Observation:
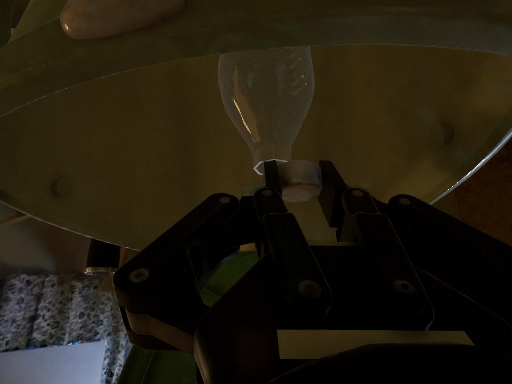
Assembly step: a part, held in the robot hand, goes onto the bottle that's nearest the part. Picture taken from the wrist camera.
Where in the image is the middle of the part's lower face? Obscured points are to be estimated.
[296, 171]
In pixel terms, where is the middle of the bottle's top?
[272, 168]
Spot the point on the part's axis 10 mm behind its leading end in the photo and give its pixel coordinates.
[297, 186]
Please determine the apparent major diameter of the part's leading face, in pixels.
49
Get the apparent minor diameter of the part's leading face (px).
23
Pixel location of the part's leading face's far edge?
[296, 182]
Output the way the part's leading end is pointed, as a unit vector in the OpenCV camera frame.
[0.00, -0.91, 0.42]
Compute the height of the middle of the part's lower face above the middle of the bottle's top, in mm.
3.7
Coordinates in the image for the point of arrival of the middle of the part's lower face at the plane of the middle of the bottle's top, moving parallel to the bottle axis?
[296, 165]
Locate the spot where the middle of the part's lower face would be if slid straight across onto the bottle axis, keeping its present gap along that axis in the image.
[272, 173]
